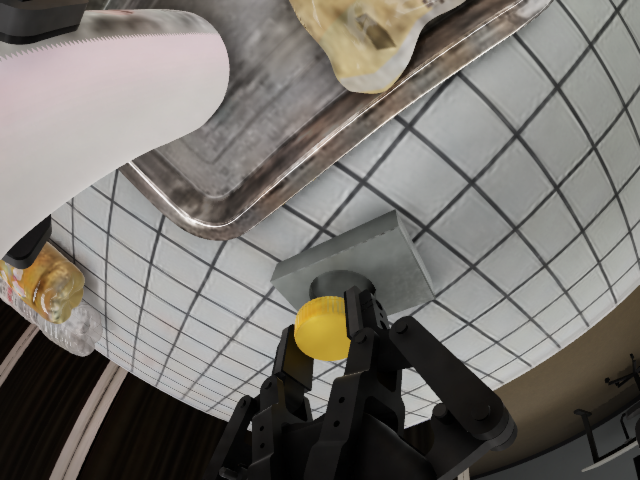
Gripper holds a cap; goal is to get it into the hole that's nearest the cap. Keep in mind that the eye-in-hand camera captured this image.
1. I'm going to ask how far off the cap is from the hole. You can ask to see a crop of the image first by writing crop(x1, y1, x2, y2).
crop(250, 240, 390, 380)
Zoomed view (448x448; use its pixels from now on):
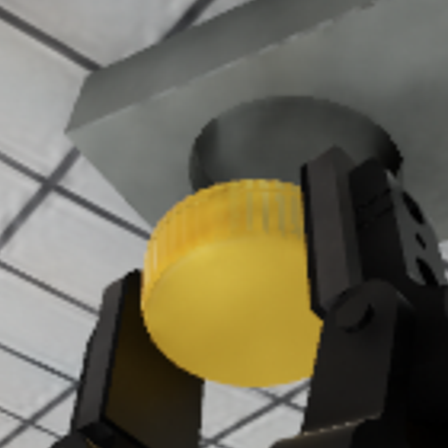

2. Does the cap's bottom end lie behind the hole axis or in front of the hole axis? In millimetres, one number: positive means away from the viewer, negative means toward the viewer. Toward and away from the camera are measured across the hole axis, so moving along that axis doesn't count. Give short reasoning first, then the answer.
Leading end at (255, 265), hole at (295, 178)
Gap along the axis ≈ 19.1 mm
Pushed straight in, it lands at (265, 190)
Its miss has a component of 15.0 px away from the viewer
Scale that way ≈ 3.6 px/mm
Offset = 15.0 / 3.6 = 4.2 mm
Answer: 4.2

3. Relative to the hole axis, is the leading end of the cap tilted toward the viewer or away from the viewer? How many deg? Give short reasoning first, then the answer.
Leading end at (255, 265)
10 mm back along its center line: (255, 304)
If it were straight, that would be at (249, 309)
The difference has a component of 5.3 px toward the viewer
At about 3.4 px/mm, that's 5.3 / 3.4 = 1.6 mm
Its back end leans asin(1.6 / 10) = 9° that way, so its leading end points away from the viewer
Answer: Away, 9°
